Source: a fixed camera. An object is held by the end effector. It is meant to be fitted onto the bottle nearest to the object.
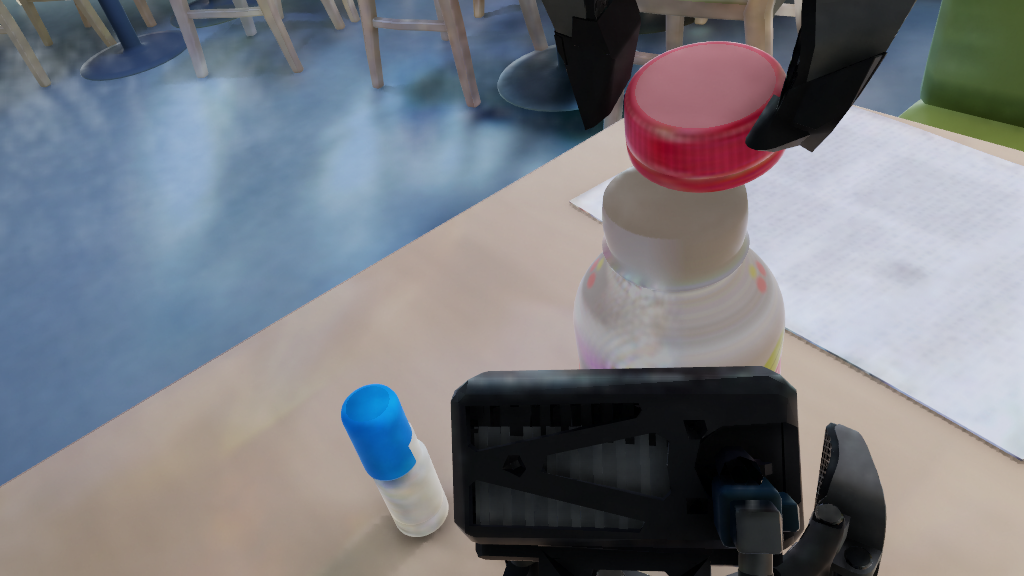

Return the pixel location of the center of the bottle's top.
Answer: (673, 194)
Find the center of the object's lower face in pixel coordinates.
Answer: (705, 139)
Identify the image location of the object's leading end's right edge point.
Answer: (788, 132)
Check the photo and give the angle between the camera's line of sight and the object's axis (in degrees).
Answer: 50 degrees
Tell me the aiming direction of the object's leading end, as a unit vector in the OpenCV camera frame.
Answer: [0.23, 0.63, 0.75]
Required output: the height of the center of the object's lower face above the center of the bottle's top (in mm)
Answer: 8.9 mm
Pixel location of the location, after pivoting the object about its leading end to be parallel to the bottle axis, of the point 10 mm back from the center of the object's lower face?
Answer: (706, 105)
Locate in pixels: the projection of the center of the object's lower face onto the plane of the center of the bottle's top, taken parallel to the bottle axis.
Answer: (705, 167)
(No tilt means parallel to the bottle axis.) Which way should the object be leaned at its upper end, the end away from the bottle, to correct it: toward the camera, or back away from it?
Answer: Back away from it
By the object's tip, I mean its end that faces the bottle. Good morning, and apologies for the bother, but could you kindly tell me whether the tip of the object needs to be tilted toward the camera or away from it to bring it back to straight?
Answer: Toward
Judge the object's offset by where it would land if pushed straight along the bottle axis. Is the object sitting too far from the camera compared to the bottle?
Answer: Yes
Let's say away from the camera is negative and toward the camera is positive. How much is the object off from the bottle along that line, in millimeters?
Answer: -12.3 mm
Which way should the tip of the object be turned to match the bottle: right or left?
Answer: Left
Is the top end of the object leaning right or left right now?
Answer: Left
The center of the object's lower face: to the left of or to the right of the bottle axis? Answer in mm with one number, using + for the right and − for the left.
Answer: +8.4
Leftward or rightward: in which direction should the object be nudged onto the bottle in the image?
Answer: Leftward
